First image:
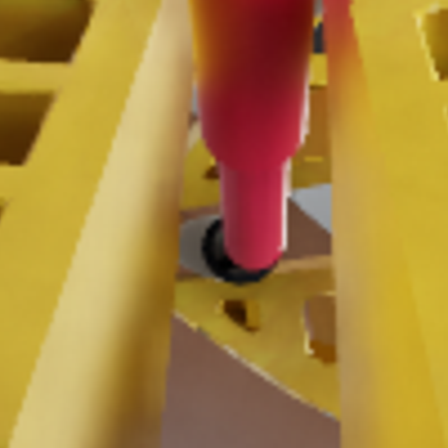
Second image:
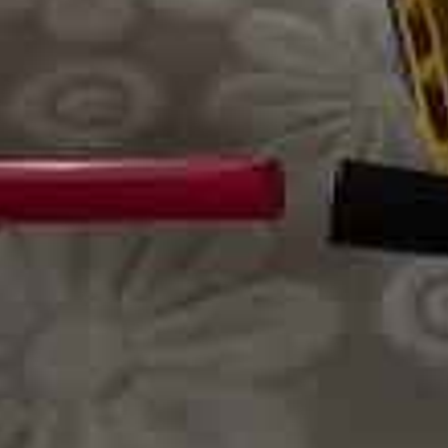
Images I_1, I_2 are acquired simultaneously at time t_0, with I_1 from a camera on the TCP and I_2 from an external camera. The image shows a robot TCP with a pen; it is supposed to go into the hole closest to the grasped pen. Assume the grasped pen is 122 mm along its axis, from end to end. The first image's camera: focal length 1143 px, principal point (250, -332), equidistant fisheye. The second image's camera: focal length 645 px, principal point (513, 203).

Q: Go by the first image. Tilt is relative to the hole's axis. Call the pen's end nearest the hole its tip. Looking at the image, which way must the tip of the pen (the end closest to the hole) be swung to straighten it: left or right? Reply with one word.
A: left
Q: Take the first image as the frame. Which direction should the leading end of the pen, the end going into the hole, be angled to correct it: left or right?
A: left
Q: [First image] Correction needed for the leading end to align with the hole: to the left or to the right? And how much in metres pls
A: 0.0003 m left
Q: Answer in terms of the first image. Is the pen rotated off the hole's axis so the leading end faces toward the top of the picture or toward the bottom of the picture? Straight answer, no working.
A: down
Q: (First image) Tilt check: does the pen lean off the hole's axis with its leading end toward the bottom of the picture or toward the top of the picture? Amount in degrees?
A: 20° down
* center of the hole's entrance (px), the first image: (242, 247)
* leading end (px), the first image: (254, 242)
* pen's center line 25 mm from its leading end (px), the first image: (253, 165)
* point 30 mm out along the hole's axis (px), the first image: (293, 249)
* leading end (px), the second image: (274, 190)
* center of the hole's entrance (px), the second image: (334, 201)
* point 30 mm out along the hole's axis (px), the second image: (33, 162)
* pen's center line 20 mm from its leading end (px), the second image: (105, 192)
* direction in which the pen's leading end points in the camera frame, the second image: [1.00, -0.01, -0.04]
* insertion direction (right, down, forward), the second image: [0.93, 0.13, 0.33]
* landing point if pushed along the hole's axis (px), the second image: (334, 197)
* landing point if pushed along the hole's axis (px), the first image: (244, 242)
